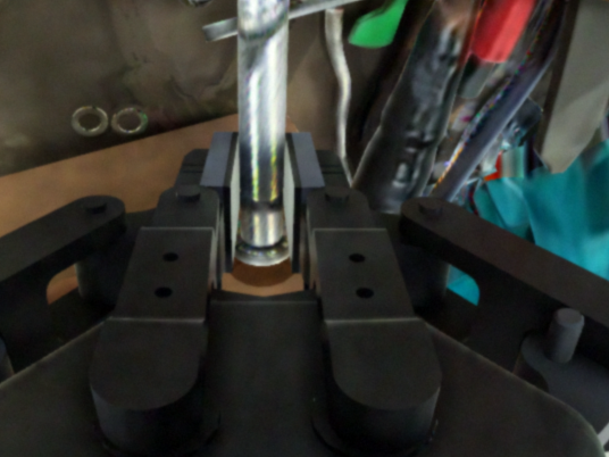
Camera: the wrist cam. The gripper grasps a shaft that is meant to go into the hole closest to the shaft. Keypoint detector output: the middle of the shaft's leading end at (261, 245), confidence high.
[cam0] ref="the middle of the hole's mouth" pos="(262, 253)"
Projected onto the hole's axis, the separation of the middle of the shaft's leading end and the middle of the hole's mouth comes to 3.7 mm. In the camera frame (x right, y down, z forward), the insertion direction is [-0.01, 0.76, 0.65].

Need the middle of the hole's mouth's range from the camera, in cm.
17.5 cm

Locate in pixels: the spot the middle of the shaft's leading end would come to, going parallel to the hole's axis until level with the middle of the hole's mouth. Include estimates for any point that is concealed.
(261, 252)

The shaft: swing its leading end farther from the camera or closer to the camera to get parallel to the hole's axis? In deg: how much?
13° farther

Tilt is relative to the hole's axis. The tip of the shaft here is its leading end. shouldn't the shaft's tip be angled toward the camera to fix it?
no

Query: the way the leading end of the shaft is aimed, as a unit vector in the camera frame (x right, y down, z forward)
[-0.03, 0.89, 0.46]

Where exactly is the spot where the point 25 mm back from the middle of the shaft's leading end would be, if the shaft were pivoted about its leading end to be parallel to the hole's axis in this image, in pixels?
(259, 189)

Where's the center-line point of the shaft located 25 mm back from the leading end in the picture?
(261, 176)

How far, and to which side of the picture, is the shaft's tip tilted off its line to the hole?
2° to the left

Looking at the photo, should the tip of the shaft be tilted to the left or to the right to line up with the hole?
To the right.
